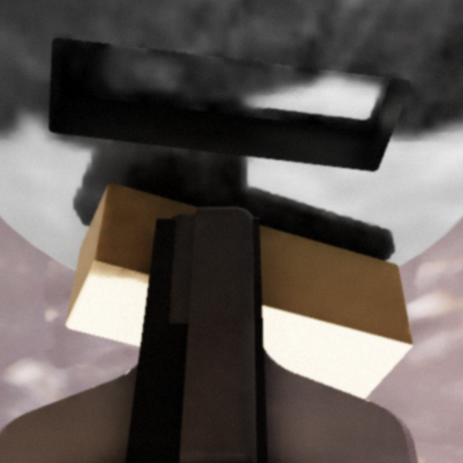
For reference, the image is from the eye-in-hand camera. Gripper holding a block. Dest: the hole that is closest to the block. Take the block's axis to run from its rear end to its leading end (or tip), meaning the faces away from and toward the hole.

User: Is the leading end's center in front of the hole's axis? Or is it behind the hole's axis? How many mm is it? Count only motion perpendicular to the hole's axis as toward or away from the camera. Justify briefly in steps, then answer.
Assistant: Leading end at (241, 255), hole at (225, 107)
Gap along the axis ≈ 3.1 mm
Pushed straight in, it lands at (241, 240)
Its miss has a component of 131.6 px away from the viewer
Scale that way ≈ 5.99 px/mm
Offset = 131.6 / 5.99 = 22.0 mm
Final answer: behind, 22.0 mm

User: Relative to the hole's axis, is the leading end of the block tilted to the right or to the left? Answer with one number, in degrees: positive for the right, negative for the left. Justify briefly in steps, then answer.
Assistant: Leading end at (241, 255)
10 mm back along its center line: (241, 309)
If it were straight, that would be at (239, 309)
The difference has a component of 1.8 px to the right
At about 7.8 px/mm, that's 1.8 / 7.8 = 0.2 mm
Its rear end leans asin(0.2 / 10) = 1° that way, so its leading end points to the left
Final answer: -1

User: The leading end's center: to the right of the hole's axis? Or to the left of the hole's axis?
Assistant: right

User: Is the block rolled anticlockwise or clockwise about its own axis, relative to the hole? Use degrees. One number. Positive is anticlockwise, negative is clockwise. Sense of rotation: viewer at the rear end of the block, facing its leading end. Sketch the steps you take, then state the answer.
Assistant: Across its leading end, its midline runs from (93, 213) to (377, 294)
Matched to the hole, that would run from (88, 240) to (389, 270)
So it's rolled about 14° clockwise
Final answer: -14

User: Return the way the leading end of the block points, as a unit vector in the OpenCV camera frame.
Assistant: [0.01, -0.67, 0.74]
